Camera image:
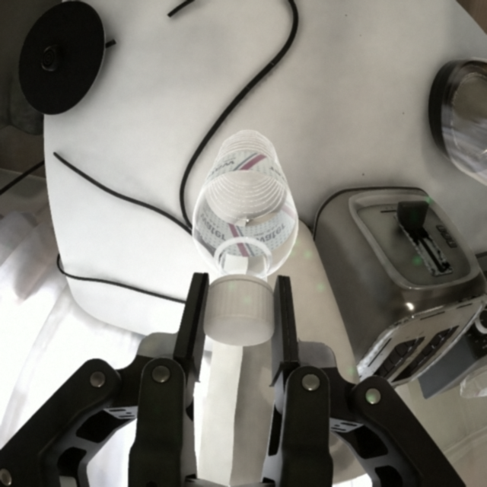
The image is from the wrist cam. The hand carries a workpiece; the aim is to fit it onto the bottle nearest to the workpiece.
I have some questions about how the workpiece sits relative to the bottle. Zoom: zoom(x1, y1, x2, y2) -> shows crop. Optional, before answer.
zoom(170, 250, 280, 360)
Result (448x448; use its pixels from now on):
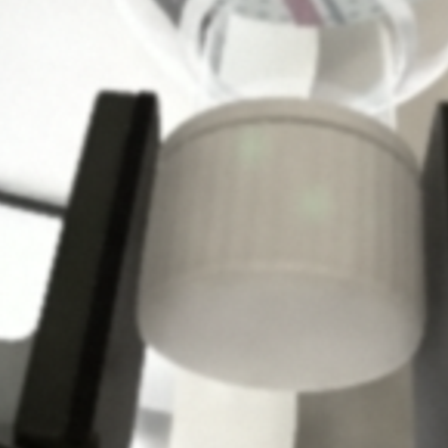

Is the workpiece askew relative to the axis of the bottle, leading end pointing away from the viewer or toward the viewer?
Toward

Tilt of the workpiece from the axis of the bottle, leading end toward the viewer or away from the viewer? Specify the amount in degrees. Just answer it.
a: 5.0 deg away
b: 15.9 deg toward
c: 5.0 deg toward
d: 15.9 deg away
c
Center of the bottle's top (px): [291, 152]
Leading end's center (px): [286, 182]
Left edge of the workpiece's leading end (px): [154, 174]
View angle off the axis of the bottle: 48.5 deg
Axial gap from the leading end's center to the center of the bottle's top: 4.6 mm
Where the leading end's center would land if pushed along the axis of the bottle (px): [288, 148]
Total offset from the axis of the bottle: 0.7 mm
